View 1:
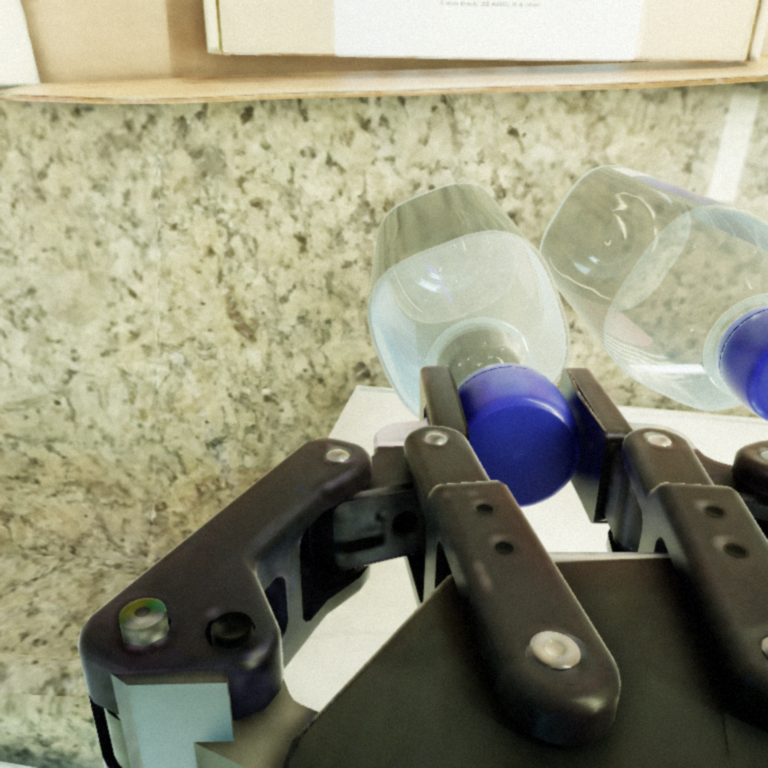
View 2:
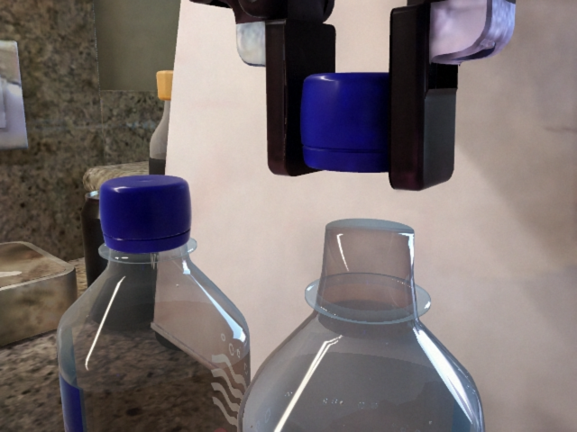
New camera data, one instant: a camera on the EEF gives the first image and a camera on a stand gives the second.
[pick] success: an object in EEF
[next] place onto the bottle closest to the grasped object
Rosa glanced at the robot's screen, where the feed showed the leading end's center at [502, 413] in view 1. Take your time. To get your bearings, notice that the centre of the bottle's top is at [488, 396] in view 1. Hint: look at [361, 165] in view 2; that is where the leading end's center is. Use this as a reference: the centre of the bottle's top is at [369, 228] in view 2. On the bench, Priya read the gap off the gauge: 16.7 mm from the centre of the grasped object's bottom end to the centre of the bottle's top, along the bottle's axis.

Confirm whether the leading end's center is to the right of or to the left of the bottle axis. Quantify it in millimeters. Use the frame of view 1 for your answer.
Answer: right, 2.2 mm
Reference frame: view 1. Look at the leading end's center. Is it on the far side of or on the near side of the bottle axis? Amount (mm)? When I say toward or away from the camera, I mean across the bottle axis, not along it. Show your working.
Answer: View 1: leading end at [502, 413], bottle at [488, 396]
View 2: leading end at [361, 165], bottle at [369, 228]
Let g be the gap along the axis, d the offset away from view 1's camera, and s the offset to the right in view 1
s ≈ 2.2 mm
In view 1 it looks 5.1 mm out along the axis: 0.44 g + 0.9 d - 0.01 s = 5.1
In view 2 it looks 15.7 mm out along the axis: 0.97 g + 0.25 d + 0.04 s = 15.7
Solving: g = 16.7 mm, d = -2.5 mm
So: near side, 2.5 mm
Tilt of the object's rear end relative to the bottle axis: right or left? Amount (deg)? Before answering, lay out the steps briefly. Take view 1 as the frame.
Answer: Leading end at [502, 413]
20 mm back along its center line: [516, 453]
If it were straight, that would be at [515, 453]
The difference has a component of 0.8 px right
At about 4.51 px/mm, that's 0.8 / 4.51 = 0.2 mm
Its rear end leans asin(0.2 / 20) = 1° that way, so its leading end points left
So: right, 1 degree
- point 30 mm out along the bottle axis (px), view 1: [504, 450]
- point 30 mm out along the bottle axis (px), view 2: [374, 110]
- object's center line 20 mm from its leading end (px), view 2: [364, 82]
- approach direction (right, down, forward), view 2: [-0.01, 0.97, 0.23]
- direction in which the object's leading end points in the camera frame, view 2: [0.00, 0.97, 0.23]
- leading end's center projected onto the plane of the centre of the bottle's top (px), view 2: [358, 229]
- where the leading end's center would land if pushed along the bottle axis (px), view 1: [493, 386]
